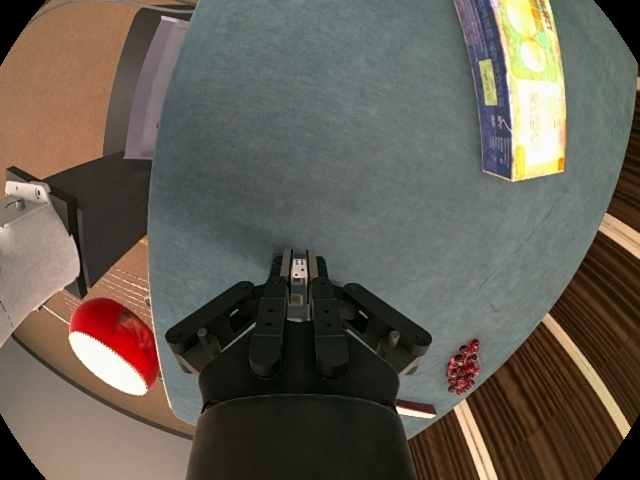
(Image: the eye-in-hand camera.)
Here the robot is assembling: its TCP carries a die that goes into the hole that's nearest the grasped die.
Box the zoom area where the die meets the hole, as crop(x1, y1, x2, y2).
crop(250, 240, 350, 340)
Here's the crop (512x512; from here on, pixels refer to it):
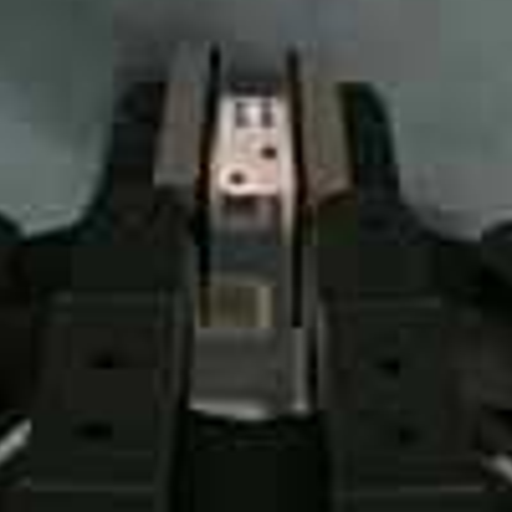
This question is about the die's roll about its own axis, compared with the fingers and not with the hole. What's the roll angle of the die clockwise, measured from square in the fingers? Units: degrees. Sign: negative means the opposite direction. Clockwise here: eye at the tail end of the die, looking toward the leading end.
-1
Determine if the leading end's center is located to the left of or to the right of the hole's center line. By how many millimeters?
Right, 4.0 mm
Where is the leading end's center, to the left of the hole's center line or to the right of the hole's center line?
Right
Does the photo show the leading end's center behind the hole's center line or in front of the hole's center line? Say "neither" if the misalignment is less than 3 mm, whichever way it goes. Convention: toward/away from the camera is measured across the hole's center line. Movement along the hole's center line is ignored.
Behind
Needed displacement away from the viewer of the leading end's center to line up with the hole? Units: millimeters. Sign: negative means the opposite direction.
-6.2
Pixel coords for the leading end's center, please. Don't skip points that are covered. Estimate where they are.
(252, 176)
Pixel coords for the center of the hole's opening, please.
(223, 307)
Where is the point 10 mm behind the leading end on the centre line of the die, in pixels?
(252, 119)
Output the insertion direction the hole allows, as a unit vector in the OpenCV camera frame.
[-0.07, 0.89, 0.45]
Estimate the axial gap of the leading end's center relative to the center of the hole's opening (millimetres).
20.5 mm
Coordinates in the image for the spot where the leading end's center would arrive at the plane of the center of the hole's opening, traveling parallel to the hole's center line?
(249, 283)
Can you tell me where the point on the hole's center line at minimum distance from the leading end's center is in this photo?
(224, 200)
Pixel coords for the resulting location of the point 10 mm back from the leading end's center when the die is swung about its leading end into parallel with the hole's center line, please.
(253, 120)
